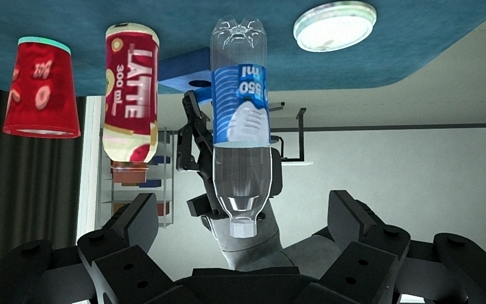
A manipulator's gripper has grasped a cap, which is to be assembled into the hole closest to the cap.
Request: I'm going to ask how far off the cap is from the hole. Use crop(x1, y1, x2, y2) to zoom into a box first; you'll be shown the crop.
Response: crop(140, 20, 240, 120)
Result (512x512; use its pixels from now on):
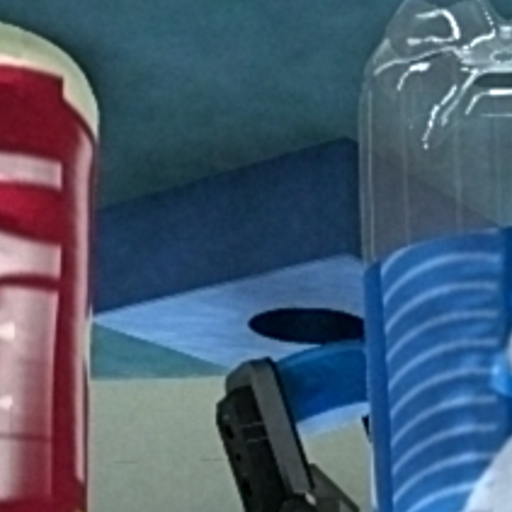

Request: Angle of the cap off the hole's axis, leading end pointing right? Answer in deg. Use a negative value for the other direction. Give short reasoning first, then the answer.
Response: Leading end at (309, 360)
10 mm back along its center line: (321, 394)
If it were straight, that would be at (309, 396)
The difference has a component of 11.8 px right
At about 3.67 px/mm, that's 11.8 / 3.67 = 3.2 mm
Its back end leans asin(3.2 / 10) = 19° that way, so its leading end points left
So: -19

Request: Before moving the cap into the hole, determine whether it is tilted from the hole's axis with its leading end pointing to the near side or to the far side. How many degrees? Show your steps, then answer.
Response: If it were straight, the cap would be seen about 74° from end-on
It's seen about 76° from end-on
Its back end leans 76 - 74 = 2° to the far side, so its leading end points to the near side
So: 2° to the near side
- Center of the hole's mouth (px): (309, 326)
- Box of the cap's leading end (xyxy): [253, 337, 365, 382]
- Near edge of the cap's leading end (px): (310, 344)
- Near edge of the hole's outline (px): (309, 307)
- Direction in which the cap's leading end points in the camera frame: [-0.33, -0.95, 0.00]
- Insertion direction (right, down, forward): [-0.01, -1.00, 0.07]
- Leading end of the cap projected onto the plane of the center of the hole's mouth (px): (309, 323)
